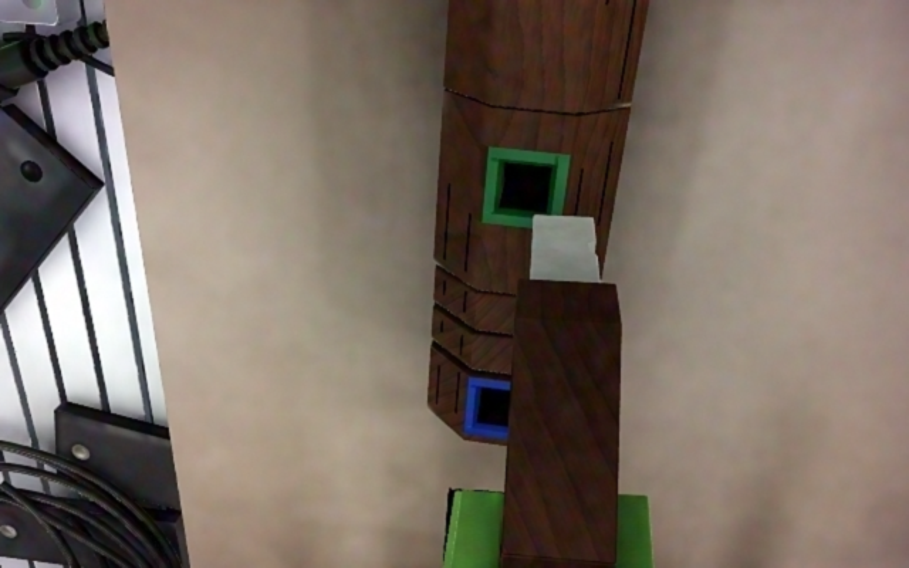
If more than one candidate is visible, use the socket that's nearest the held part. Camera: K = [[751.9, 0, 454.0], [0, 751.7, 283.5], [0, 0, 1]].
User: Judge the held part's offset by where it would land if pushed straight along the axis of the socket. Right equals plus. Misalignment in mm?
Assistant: 9.3 mm
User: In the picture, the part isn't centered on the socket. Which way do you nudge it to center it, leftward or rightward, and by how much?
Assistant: Leftward, 9.3 mm
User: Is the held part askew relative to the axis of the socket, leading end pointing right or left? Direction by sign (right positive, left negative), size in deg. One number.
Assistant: -1
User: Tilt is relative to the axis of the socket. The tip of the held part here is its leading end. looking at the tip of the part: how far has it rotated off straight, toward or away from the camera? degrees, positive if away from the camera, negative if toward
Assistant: -5°
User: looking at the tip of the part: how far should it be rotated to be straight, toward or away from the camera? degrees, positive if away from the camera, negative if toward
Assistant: +5°
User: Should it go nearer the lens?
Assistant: No
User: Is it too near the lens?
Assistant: Yes
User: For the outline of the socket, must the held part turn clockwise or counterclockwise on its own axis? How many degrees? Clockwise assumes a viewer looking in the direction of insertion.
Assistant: 4° clockwise
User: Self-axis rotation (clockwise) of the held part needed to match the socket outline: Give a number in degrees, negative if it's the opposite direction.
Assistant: +4
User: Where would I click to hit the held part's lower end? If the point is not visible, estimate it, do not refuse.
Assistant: (561, 234)
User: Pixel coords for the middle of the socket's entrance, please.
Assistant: (524, 189)
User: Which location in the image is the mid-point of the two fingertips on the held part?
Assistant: (550, 556)
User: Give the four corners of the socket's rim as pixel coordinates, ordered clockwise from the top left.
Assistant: (500, 160), (555, 166), (548, 218), (495, 212)
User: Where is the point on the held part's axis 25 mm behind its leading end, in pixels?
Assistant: (562, 298)
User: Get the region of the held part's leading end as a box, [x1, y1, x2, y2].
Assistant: [535, 211, 587, 257]
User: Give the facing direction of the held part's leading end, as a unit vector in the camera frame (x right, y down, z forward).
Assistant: [0.11, -0.51, 0.85]
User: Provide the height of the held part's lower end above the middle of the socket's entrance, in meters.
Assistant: 0.0414
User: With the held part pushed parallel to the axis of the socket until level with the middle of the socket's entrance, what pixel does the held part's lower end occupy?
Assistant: (562, 173)
